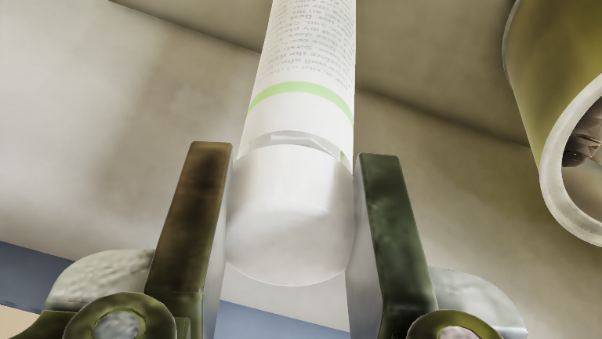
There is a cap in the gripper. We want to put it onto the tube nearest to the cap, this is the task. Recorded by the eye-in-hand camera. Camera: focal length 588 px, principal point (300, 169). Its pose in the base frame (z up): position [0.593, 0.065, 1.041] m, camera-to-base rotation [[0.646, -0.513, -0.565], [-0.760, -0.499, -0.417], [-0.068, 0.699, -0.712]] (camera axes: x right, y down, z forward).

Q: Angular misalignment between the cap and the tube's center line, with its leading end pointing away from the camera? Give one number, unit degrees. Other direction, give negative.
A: 0

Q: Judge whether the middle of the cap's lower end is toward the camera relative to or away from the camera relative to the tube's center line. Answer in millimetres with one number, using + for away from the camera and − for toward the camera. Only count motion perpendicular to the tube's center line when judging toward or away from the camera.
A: -4

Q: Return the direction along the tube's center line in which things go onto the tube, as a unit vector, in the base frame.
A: [0.00, 0.00, -1.00]

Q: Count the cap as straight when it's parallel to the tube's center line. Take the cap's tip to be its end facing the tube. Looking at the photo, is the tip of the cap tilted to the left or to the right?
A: To the left.

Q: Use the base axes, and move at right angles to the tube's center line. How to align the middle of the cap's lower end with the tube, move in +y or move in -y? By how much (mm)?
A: -y, 3 mm

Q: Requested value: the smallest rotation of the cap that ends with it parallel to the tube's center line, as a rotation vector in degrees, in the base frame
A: [-1, -1, 0]

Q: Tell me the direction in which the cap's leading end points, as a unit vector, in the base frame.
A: [-0.02, 0.02, -1.00]

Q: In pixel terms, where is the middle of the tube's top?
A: (293, 173)

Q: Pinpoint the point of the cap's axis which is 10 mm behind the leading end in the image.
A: (287, 232)

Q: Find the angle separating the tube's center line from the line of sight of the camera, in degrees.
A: 45 deg

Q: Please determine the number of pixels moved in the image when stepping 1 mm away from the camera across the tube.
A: 3.5

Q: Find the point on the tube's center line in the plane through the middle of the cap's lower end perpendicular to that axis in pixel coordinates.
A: (290, 206)

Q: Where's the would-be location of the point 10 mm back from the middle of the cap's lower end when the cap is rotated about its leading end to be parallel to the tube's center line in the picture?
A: (286, 232)

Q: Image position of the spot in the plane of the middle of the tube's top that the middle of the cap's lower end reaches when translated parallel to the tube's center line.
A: (294, 157)
